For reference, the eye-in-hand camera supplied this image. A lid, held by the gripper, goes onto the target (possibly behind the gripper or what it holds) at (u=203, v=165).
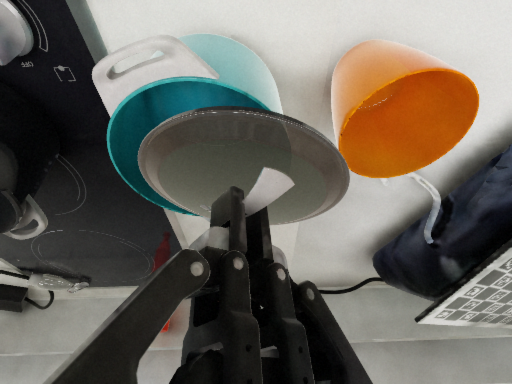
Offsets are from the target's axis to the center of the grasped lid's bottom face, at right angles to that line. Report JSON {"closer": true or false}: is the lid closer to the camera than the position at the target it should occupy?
{"closer": true}
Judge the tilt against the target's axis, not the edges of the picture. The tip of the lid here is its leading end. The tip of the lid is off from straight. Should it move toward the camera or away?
away
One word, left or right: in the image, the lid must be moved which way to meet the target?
left
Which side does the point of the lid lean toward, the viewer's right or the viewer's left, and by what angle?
The viewer's right, 5°
